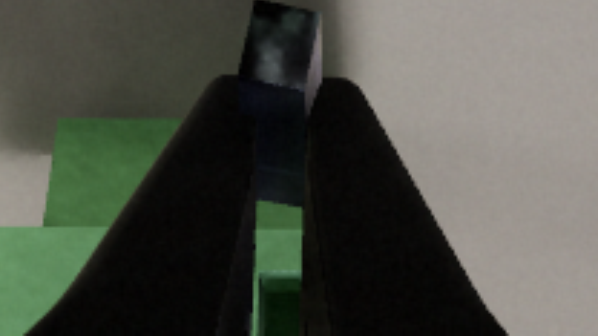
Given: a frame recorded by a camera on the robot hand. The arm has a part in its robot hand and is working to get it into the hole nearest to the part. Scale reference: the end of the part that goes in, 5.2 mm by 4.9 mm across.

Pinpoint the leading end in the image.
(282, 168)

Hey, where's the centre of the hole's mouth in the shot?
(291, 304)

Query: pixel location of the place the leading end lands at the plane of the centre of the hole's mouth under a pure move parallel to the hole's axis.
(300, 256)

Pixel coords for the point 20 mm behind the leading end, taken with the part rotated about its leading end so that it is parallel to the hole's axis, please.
(266, 91)

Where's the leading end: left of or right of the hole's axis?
Right

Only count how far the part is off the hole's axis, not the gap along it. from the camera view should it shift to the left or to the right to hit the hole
to the left

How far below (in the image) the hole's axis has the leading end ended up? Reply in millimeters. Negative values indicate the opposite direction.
-4.0

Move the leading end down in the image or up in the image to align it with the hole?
Down

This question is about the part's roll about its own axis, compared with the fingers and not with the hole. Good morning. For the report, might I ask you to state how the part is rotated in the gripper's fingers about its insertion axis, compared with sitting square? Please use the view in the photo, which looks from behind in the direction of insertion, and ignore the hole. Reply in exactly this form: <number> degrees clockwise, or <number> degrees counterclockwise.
10 degrees clockwise

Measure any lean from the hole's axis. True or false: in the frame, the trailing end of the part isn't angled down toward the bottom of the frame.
True

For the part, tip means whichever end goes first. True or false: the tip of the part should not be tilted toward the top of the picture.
False

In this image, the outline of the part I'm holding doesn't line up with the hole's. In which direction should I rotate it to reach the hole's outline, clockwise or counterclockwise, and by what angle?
Counterclockwise, 10°.

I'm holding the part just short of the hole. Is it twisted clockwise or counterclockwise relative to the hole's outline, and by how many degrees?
Clockwise, 10 degrees.
